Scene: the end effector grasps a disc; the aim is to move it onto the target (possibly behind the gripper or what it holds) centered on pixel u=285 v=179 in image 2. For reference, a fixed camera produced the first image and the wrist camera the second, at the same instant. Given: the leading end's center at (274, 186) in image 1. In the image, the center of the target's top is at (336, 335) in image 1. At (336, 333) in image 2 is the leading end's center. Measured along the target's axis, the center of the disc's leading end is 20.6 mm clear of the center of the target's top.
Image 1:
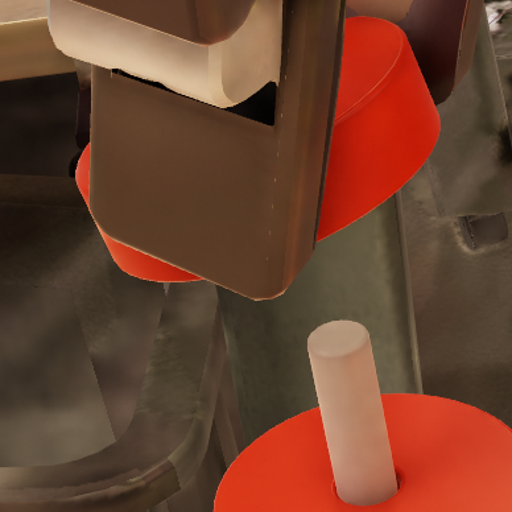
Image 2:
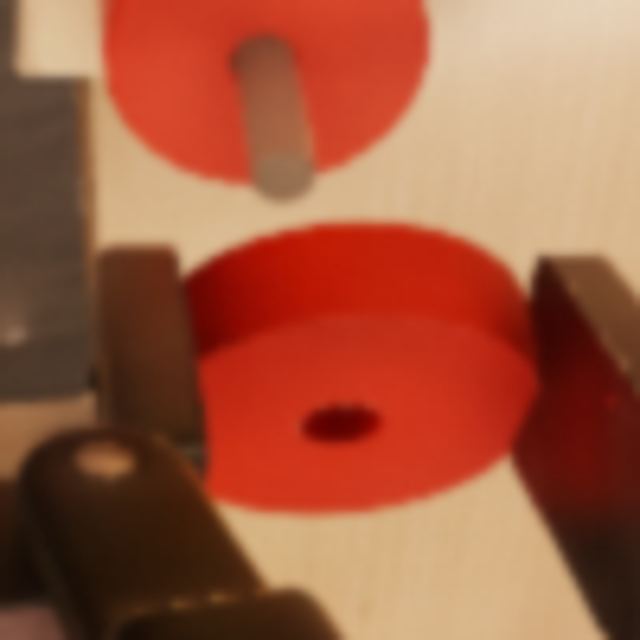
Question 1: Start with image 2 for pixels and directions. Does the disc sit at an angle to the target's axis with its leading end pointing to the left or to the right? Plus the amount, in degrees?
3 degrees right
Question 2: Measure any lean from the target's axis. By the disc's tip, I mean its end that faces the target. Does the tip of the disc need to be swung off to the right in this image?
No.
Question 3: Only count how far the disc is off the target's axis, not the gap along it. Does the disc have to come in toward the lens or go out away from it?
in
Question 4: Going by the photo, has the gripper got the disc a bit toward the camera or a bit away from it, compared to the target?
A bit away from the camera, 2.8 mm.
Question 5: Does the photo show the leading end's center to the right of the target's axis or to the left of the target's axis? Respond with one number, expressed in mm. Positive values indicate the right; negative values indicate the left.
2.3
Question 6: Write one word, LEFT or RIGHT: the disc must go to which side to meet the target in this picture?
LEFT
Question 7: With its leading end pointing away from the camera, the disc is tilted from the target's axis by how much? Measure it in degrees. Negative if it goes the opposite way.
-13
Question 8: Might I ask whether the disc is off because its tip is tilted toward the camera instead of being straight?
Yes
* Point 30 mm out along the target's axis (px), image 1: (289, 96)
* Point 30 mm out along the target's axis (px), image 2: (319, 387)
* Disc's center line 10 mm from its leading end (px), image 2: (346, 424)
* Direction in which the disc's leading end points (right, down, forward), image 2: [-0.03, -0.79, 0.61]
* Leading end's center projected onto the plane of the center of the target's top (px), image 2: (310, 196)
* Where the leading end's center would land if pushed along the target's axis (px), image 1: (307, 348)
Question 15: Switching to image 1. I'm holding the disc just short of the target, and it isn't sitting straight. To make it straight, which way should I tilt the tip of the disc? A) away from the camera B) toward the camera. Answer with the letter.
A
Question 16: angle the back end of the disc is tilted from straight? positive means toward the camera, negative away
-7°
